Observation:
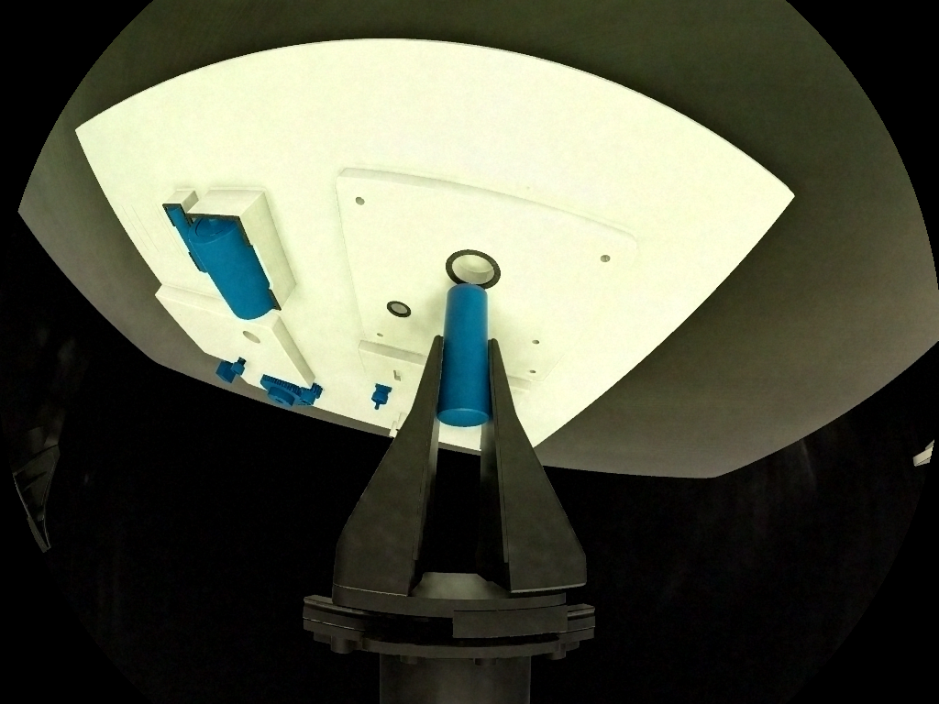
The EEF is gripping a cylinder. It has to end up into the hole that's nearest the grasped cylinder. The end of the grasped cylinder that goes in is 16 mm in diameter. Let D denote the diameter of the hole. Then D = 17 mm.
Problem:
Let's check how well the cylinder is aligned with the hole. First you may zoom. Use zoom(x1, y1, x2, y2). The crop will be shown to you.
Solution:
zoom(360, 210, 640, 490)
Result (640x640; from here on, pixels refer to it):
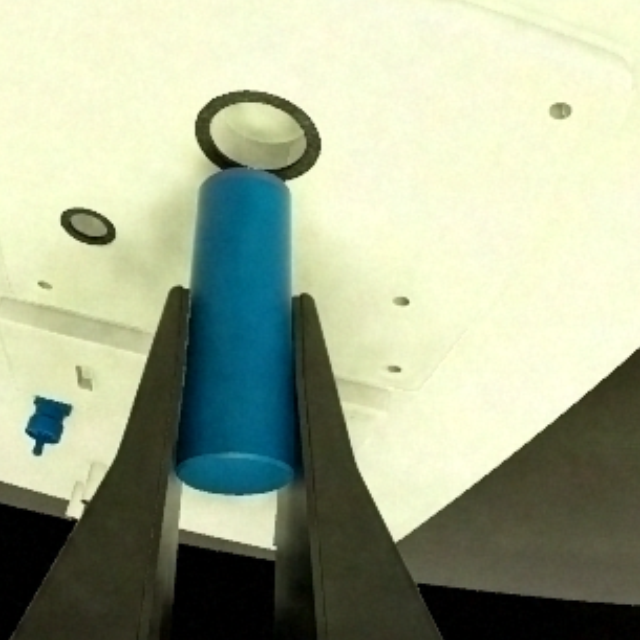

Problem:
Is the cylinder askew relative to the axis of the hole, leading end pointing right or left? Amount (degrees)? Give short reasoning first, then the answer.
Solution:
Leading end at (244, 197)
30 mm back along its center line: (239, 353)
If it were straight, that would be at (204, 350)
The difference has a component of 34.9 px right
At about 6.87 px/mm, that's 34.9 / 6.87 = 5.1 mm
Its back end leans asin(5.1 / 30) = 10° that way, so its leading end points left
Answer: Left, 10°

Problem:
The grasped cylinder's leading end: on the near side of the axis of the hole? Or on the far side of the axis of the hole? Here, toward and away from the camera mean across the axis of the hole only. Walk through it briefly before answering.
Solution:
Leading end at (244, 197), hole at (257, 139)
Gap along the axis ≈ 10.7 mm
Pushed straight in, it lands at (256, 153)
Its miss has a component of 13.8 px to the far side
Scale that way ≈ 3.95 px/mm
Offset = 13.8 / 3.95 = 3.5 mm
Answer: Far side

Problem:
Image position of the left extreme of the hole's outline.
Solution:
(208, 126)

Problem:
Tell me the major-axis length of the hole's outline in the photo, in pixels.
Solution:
99 px

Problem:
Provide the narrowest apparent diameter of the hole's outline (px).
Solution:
69 px

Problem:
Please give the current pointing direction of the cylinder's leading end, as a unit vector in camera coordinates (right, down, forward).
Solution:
[0.02, -0.85, 0.52]

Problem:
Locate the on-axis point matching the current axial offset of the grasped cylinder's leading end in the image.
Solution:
(245, 183)

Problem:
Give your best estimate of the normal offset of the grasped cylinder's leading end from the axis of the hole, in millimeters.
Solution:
3.5 mm
